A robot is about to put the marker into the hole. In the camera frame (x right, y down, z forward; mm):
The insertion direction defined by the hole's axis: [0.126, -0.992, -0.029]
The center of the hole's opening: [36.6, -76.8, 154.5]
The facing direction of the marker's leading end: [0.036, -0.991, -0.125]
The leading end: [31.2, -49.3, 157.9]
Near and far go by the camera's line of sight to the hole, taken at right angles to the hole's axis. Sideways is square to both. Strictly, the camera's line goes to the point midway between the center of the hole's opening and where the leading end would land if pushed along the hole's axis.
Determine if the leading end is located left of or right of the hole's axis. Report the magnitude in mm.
2.3 mm left
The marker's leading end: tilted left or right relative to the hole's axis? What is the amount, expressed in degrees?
4° left
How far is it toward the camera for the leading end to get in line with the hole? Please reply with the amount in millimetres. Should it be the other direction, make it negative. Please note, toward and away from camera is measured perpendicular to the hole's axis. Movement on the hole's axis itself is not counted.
2.3
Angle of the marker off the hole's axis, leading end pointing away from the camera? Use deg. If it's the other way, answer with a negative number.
-6
